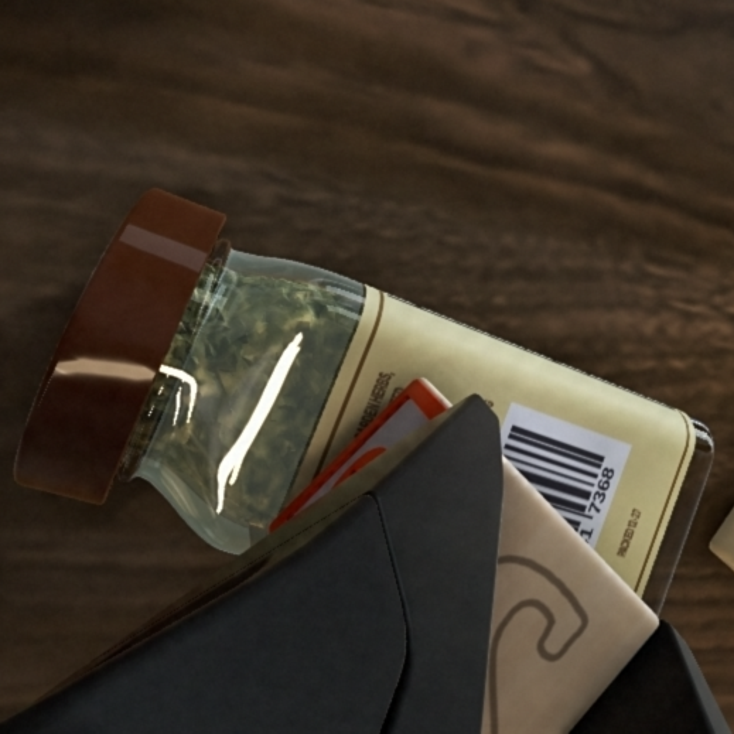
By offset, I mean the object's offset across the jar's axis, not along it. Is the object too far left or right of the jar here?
left
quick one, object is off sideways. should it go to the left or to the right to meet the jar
to the right
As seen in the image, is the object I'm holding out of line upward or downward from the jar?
downward
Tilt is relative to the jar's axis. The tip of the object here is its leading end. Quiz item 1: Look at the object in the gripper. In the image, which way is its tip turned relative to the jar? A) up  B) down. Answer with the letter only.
A
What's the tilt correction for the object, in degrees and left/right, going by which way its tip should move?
2° left
